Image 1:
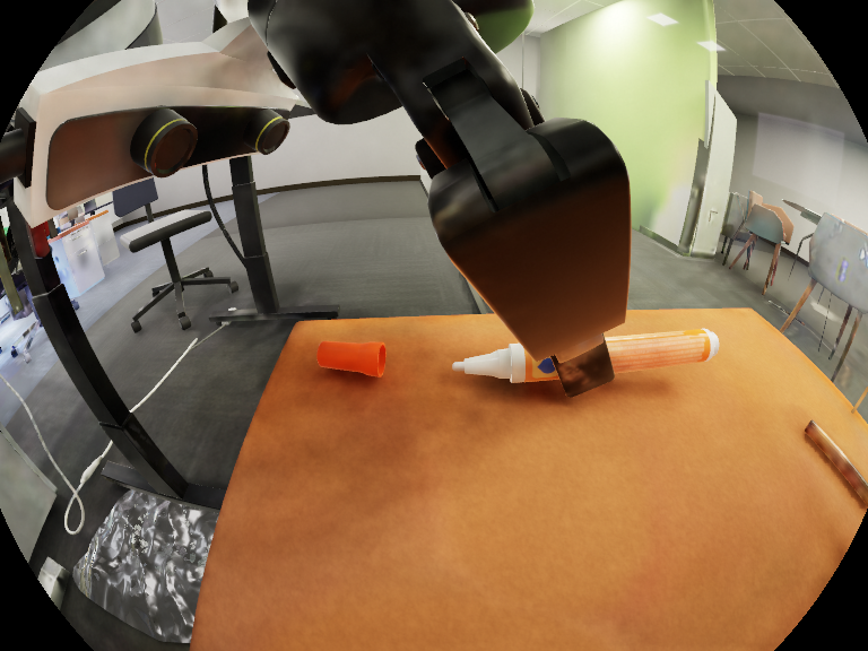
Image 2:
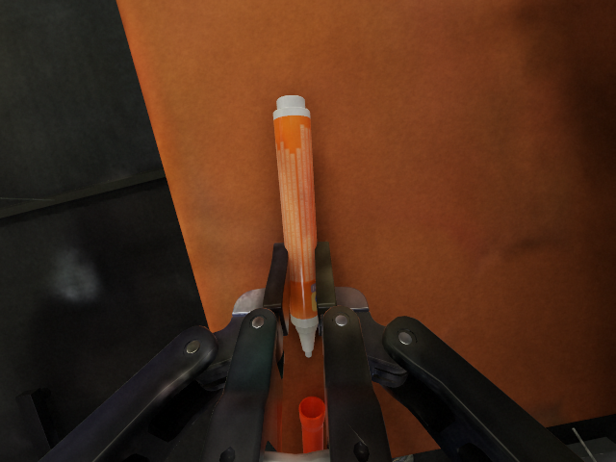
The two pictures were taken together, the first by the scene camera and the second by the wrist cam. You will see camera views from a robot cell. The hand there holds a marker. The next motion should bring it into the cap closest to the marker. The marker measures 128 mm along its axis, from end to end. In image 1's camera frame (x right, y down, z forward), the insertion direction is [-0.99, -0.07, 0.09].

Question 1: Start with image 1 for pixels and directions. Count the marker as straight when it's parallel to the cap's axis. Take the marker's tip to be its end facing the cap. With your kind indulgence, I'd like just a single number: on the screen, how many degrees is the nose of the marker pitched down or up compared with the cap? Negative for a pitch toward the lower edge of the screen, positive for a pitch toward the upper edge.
-7°

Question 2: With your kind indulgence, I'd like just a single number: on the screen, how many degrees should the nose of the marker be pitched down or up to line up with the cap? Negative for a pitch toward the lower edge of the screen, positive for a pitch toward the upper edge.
+7°

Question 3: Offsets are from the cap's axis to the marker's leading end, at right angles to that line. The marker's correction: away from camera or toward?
Toward the camera.

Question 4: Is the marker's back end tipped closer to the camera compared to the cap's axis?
yes

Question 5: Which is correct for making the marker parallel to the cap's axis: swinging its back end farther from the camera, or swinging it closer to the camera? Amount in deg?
4° farther

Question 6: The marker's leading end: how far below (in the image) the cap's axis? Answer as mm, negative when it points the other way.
1
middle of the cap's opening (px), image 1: [381, 359]
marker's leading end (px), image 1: [452, 366]
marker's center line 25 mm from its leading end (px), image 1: [512, 363]
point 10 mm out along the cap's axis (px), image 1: [405, 361]
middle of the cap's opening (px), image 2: [312, 407]
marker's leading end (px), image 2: [308, 356]
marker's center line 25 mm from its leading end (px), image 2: [305, 316]
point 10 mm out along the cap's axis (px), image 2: [311, 390]
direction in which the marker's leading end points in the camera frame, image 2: [0.06, 0.97, 0.23]
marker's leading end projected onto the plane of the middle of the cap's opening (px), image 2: [310, 404]
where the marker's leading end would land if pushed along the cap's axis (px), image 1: [382, 361]

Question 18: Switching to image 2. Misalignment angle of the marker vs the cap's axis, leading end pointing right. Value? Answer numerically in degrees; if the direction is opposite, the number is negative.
2

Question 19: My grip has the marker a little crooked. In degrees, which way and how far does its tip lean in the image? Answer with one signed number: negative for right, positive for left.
-2°
